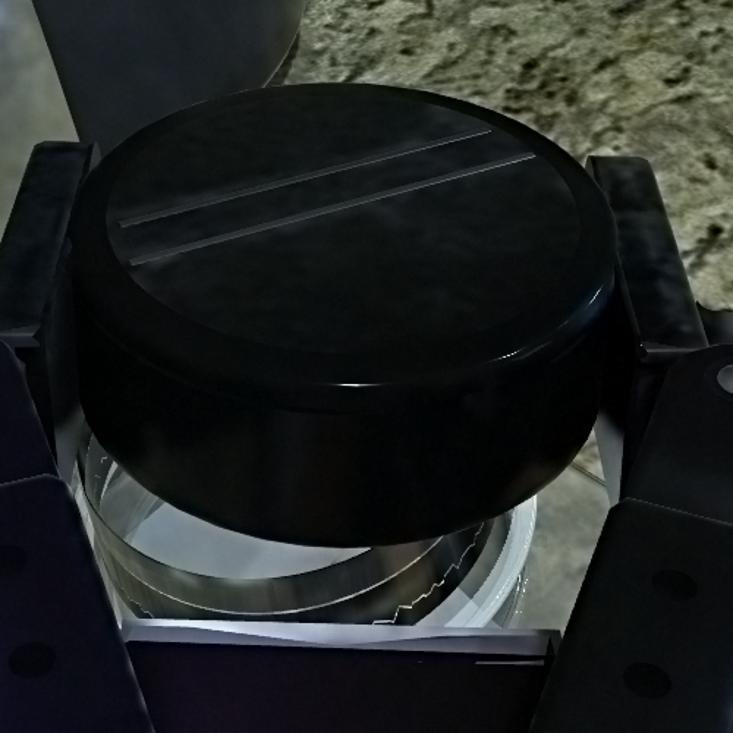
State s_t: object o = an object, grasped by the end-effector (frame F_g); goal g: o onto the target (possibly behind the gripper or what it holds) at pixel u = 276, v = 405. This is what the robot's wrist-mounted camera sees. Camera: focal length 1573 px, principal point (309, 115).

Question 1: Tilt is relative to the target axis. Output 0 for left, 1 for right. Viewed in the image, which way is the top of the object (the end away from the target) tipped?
1
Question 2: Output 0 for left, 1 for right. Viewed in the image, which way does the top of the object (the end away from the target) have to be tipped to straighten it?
0
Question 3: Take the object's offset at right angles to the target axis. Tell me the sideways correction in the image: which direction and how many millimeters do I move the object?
Left, 8 mm
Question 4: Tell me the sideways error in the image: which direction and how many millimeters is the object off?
Right, 8 mm
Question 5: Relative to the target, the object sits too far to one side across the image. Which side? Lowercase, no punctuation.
right
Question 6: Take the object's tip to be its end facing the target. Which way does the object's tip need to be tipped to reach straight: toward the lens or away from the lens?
Away from the lens, by 6°.
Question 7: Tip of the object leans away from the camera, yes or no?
No
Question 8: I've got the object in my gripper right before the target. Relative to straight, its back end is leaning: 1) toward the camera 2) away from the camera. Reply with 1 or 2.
2
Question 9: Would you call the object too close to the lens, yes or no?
Yes
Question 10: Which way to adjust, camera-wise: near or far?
Far.
